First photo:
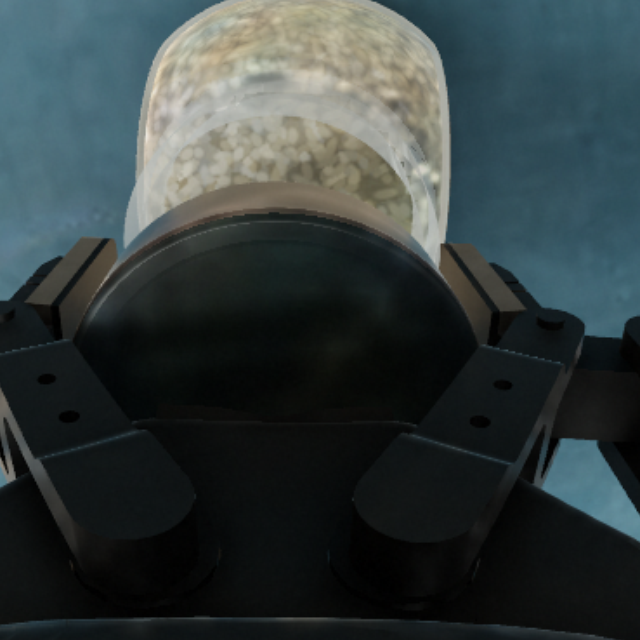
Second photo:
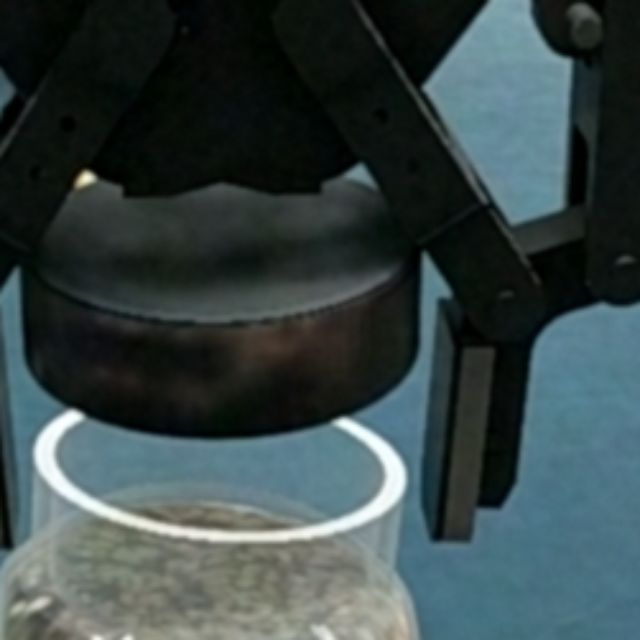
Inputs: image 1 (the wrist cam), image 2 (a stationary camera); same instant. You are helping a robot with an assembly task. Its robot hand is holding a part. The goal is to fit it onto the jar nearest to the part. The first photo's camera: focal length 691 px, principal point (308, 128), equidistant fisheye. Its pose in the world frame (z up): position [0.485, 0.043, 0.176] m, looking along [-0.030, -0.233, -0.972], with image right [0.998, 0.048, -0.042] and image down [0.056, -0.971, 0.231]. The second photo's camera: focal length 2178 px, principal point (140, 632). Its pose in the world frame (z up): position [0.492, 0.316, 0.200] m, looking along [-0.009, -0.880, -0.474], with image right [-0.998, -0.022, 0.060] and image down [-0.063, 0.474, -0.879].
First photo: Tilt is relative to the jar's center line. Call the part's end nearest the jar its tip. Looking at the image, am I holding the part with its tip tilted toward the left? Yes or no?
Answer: Yes
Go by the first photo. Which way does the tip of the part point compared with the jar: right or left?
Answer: Left
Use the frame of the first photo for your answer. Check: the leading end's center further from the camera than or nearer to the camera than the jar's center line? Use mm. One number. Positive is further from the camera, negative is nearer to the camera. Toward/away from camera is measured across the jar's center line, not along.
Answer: +13.6
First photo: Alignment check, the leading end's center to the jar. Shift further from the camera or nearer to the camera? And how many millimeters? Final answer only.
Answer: Nearer, 13.6 mm
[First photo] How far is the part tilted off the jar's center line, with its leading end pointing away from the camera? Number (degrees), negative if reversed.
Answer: +7
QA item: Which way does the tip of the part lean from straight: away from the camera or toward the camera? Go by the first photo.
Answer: The tip leans 7° away from the camera.
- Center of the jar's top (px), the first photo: (279, 257)
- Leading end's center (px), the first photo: (275, 362)
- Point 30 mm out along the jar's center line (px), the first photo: (263, 338)
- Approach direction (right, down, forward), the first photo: [0.04, -0.23, 0.97]
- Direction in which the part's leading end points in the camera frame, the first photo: [-0.05, -0.12, 0.99]
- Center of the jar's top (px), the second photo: (219, 460)
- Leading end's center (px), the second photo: (220, 344)
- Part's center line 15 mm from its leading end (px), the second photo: (219, 261)
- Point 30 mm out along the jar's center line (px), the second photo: (234, 285)
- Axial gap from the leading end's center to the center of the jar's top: 14.9 mm
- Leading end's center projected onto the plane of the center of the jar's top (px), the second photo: (214, 427)
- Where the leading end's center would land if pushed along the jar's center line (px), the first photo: (281, 321)
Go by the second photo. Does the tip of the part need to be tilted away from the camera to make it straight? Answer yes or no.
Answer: no
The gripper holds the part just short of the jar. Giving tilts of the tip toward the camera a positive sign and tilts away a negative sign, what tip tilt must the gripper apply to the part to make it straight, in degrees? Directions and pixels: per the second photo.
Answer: +7°
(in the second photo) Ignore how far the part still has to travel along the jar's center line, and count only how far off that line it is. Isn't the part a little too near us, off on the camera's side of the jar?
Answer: No
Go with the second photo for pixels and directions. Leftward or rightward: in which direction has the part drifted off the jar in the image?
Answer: Leftward
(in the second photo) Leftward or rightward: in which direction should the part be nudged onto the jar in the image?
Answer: Rightward
